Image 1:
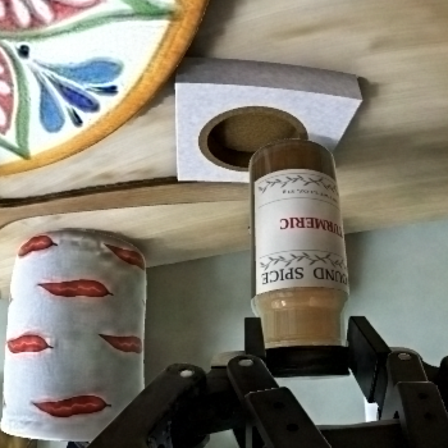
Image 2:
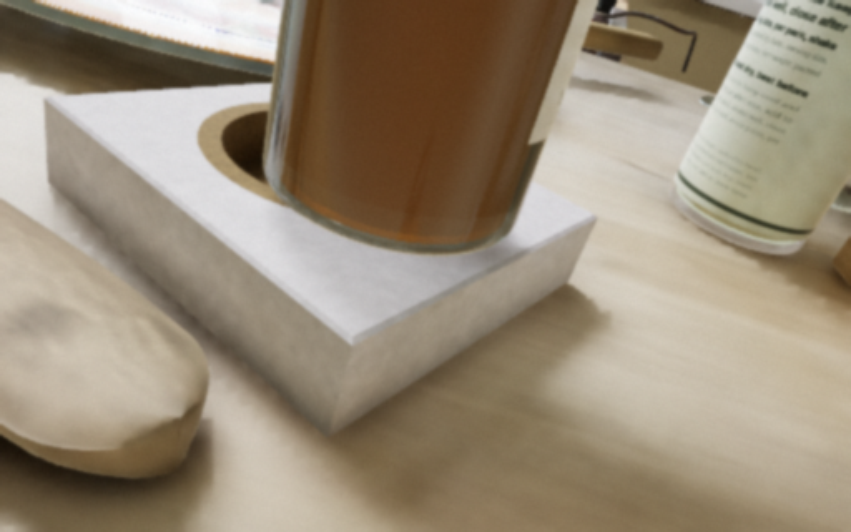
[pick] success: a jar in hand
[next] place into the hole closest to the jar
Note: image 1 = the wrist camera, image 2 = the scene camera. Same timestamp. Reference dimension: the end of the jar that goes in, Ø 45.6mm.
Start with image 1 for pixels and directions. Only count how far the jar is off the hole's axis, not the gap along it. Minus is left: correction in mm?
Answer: -19 mm
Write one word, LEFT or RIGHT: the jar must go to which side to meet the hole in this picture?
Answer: LEFT
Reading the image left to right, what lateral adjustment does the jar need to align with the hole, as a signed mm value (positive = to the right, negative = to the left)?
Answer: -19 mm
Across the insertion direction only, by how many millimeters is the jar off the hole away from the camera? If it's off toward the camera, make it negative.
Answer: +14 mm
